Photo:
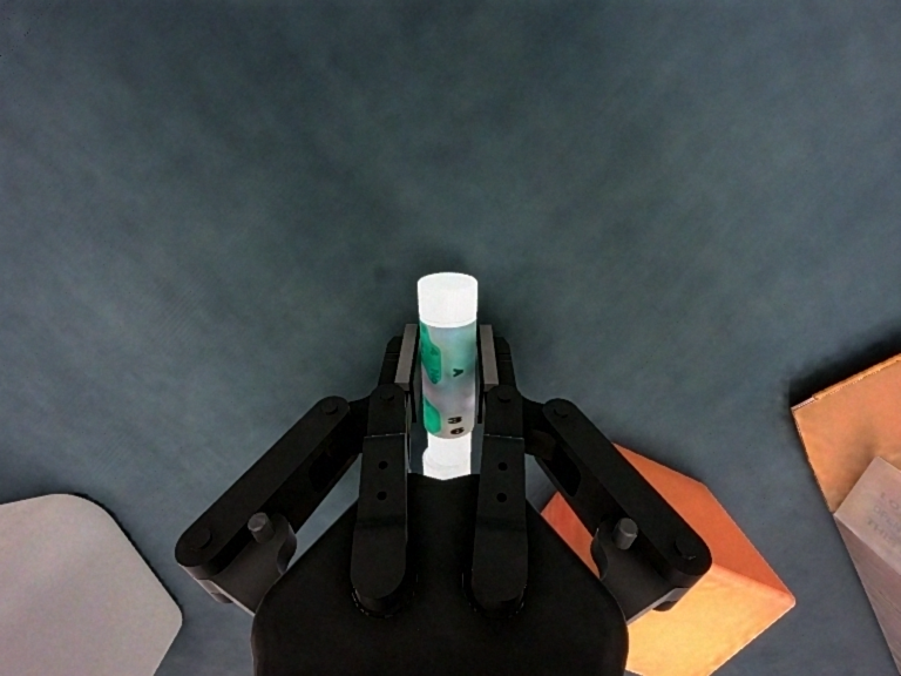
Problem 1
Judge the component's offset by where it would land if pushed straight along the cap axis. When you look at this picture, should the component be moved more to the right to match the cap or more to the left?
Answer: left

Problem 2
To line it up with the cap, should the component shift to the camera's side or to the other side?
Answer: the other side

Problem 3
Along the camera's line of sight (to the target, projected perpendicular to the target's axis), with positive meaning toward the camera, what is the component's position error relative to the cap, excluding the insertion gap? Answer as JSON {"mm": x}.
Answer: {"mm": 5}

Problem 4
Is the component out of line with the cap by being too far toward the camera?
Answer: Yes

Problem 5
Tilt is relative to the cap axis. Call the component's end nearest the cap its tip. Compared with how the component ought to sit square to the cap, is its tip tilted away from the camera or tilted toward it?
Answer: Away from the camera

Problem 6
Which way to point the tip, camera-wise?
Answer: Toward the camera.
